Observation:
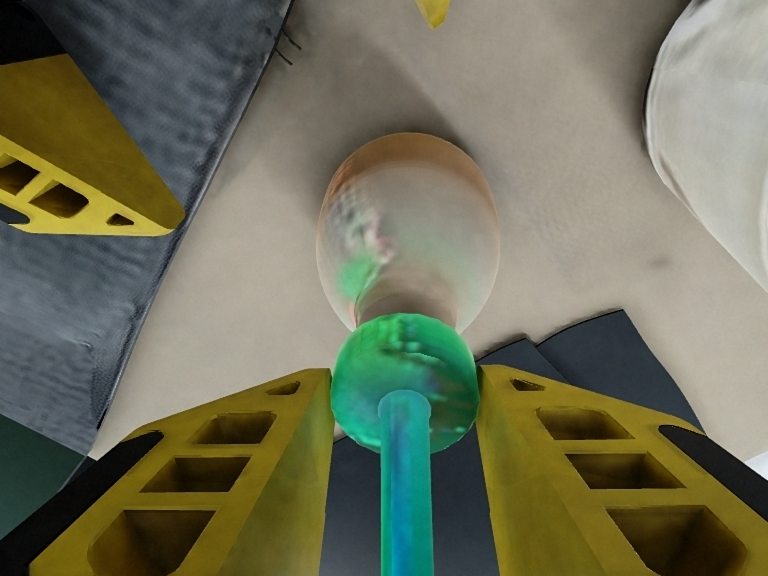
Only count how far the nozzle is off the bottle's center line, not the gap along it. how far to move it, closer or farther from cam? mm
closer, 1.6 mm

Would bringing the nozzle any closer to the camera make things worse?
No
